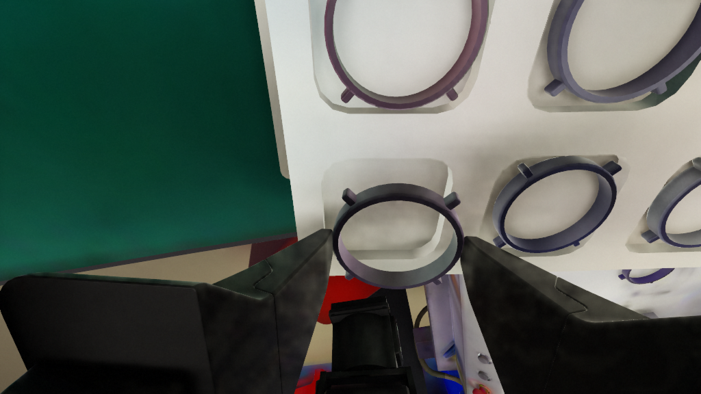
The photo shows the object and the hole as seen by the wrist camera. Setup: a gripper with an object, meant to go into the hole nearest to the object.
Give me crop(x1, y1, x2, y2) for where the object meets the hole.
crop(250, 90, 540, 380)
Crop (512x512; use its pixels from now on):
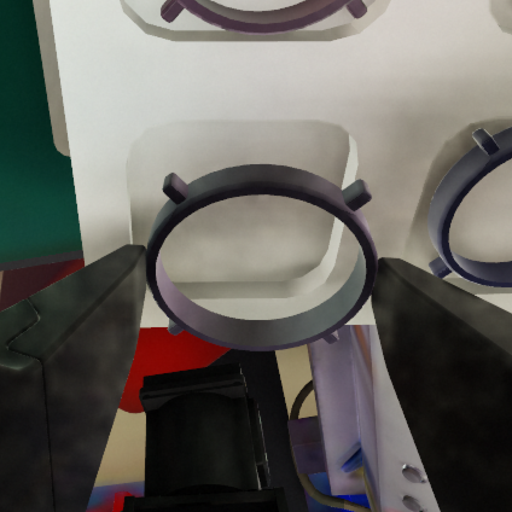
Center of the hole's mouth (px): [237, 218]
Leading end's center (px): [257, 253]
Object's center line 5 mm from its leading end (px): [258, 270]
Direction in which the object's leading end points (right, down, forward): [0.08, -0.58, 0.81]
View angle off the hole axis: 38 degrees
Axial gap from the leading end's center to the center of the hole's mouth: 13.2 mm
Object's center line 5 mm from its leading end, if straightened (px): [260, 269]
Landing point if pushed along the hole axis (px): [249, 215]

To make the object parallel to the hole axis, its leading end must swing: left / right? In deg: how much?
6 degrees left

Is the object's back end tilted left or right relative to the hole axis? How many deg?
6 degrees left

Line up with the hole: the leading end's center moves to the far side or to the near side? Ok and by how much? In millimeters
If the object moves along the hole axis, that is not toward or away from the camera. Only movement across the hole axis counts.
0.2 mm to the far side
